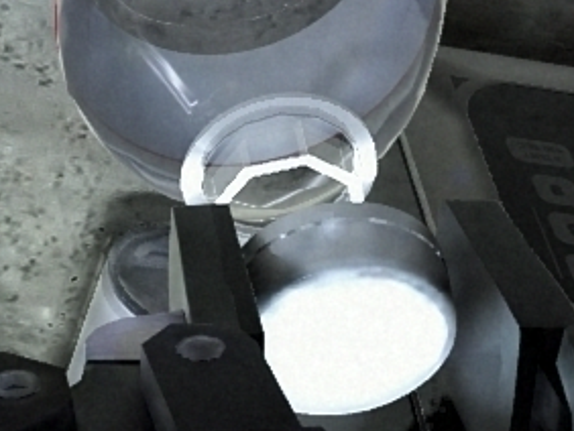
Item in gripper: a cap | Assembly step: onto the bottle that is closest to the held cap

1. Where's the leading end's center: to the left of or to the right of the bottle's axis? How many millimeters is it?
right, 3.8 mm
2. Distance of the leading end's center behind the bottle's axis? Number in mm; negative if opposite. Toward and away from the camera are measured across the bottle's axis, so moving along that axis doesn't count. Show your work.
Leading end at (331, 282), bottle at (288, 219)
Gap along the axis ≈ 20.4 mm
Pushed straight on, it lands at (307, 180)
Its miss has a component of 32.9 px toward the viewer
Scale that way ≈ 5.26 px/mm
Offset = 32.9 / 5.26 = 6.3 mm
=> -6.3
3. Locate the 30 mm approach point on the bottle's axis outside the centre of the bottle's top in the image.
(321, 375)
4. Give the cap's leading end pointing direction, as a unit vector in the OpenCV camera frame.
[-0.01, -0.72, 0.70]
